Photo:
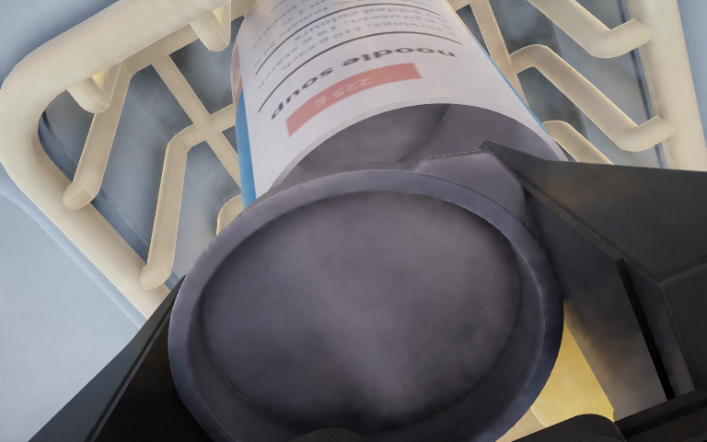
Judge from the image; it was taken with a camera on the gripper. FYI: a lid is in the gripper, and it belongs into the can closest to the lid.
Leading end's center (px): [362, 309]
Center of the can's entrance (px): [418, 250]
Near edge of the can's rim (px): [379, 111]
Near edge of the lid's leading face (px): [314, 169]
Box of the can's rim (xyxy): [254, 103, 574, 365]
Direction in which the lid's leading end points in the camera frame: [-0.10, -0.48, 0.87]
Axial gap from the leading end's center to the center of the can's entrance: 5.9 mm
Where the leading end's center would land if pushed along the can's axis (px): [357, 288]

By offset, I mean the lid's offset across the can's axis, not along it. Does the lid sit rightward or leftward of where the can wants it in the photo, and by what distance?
Leftward, 12.8 mm

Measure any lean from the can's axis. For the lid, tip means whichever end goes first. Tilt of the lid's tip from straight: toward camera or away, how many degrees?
Away, 7°

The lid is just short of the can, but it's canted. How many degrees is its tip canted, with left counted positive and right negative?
-2°

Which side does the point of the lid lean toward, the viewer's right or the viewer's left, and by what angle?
The viewer's right, 2°

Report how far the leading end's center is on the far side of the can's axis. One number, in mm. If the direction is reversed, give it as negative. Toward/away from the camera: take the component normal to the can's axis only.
+4.4
